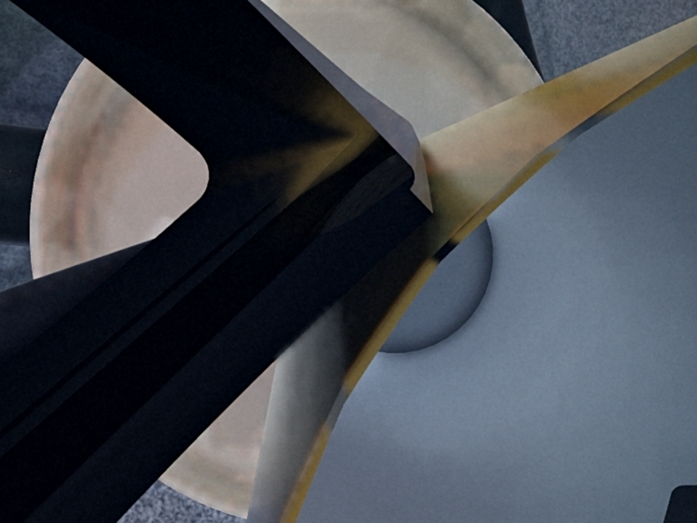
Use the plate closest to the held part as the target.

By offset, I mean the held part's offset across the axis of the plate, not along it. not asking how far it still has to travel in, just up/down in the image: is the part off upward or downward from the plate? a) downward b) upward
a
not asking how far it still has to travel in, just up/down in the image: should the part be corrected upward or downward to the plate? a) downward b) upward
b
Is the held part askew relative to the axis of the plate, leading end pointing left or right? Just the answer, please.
right
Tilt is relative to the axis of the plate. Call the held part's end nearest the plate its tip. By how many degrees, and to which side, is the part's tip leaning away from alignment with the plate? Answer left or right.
6 degrees, right
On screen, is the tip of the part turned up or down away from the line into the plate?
up
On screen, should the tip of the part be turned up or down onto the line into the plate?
down
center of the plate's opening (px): (331, 233)
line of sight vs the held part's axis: 11 degrees
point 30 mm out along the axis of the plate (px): (346, 228)
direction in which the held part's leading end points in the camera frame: [-0.06, -0.12, 0.99]
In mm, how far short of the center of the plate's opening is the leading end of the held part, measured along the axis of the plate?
Unclear when looking along the axis: about 0 to 19 mm. A look from the side would help.
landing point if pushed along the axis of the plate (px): (386, 258)
